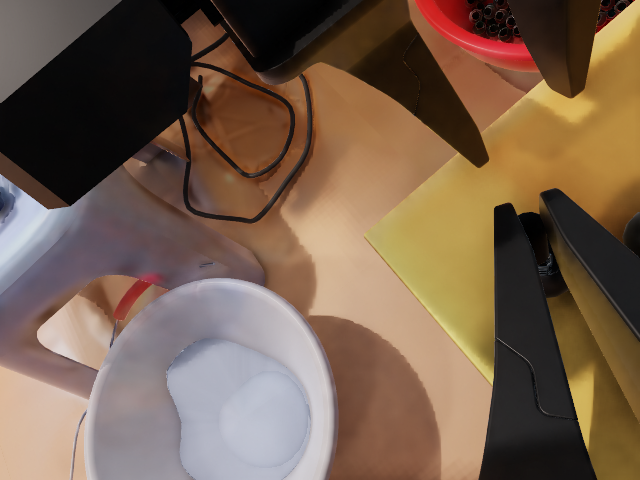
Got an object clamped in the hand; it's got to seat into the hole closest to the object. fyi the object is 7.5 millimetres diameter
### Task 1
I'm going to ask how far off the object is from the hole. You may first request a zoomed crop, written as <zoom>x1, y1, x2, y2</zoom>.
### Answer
<zoom>490, 200, 600, 310</zoom>
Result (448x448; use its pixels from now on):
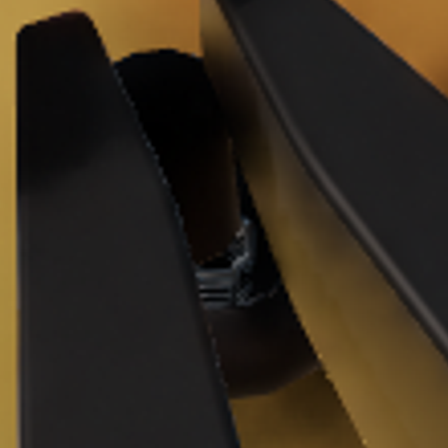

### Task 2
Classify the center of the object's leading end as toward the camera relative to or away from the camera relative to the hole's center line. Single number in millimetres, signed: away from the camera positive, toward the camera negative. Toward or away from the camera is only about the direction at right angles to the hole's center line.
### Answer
-0.6

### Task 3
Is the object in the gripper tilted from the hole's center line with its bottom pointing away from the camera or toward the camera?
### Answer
toward

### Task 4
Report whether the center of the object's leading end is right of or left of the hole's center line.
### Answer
left

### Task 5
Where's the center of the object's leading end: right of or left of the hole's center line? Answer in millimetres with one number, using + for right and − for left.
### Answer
-2.4
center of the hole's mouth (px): (216, 236)
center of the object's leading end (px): (175, 225)
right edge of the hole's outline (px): (295, 235)
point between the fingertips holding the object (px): (131, 37)
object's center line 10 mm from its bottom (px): (158, 120)
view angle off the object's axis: 38.9°
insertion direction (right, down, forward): [0.36, 0.31, 0.88]
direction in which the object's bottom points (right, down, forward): [0.36, 0.64, 0.68]
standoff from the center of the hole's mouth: 4.5 mm
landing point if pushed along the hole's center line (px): (176, 245)
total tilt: 22.5°
